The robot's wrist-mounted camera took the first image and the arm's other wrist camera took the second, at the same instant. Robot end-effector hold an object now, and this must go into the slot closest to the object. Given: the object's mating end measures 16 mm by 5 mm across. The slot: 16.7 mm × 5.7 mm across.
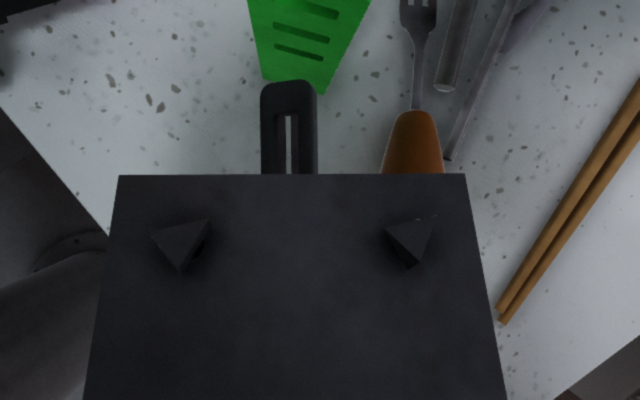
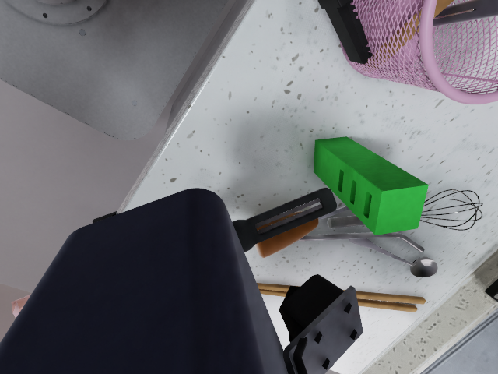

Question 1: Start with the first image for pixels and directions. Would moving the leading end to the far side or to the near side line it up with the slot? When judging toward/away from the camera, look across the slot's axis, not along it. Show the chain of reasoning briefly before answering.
The first image: leading end at (288, 82), slot at (301, 33)
The second image: leading end at (333, 197), slot at (353, 192)
Let g be the gap along the axis, d the offset away from the first image's camera, and s the offset to the right in the first image
s ≈ -0.4 mm
In the first image it looks 13.2 mm out along the axis: 0.94 g + 0.34 d = 13.2
In the second image it looks 1.6 mm across the axis (down is positive): -0.54 d + 0.84 s = 1.6
Solving: g = 15.3 mm, d = -3.6 mm
Answer: Far side
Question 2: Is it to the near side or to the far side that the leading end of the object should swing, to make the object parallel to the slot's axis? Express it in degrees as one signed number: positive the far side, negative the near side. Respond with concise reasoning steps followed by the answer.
If it were straight, the object would be seen about 77° from end-on
It's seen about 73° from end-on
Its back end leans 77 - 73 = 4° to the near side, so its leading end points to the far side
Answer: -4
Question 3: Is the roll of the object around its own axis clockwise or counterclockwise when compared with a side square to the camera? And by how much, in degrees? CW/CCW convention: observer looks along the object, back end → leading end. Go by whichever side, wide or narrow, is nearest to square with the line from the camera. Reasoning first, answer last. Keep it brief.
Across its leading end, its midline runs from (265, 85) to (311, 79)
Square to the camera, that would run from (262, 82) to (313, 82)
So it's rolled about 24° counterclockwise
Answer: Counterclockwise, 24°
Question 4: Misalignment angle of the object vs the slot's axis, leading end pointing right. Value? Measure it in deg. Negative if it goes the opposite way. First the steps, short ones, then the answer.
Leading end at (288, 82)
20 mm back along its center line: (289, 154)
If it were straight, that would be at (271, 152)
The difference has a component of 17.5 px right
At about 3.6 px/mm, that's 17.5 / 3.6 = 4.9 mm
Its back end leans asin(4.9 / 20) = 14° that way, so its leading end points left
Answer: -14
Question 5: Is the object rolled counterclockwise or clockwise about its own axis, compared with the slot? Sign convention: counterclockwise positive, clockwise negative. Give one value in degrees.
26
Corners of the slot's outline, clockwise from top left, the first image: (272, 20), (330, 37), (328, 44), (273, 28)
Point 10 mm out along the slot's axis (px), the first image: (293, 67)
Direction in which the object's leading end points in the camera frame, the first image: [-0.02, -1.00, 0.00]
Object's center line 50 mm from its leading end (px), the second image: (261, 227)
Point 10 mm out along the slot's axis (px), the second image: (338, 194)
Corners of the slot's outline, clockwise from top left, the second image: (352, 178), (356, 182), (353, 205), (349, 201)
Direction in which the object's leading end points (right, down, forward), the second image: [0.93, -0.37, 0.08]
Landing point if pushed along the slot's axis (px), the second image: (355, 194)
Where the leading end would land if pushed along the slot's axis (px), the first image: (300, 28)
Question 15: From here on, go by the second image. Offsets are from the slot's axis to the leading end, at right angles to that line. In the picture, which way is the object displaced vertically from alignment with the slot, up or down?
Down
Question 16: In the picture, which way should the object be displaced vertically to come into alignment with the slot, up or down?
Up
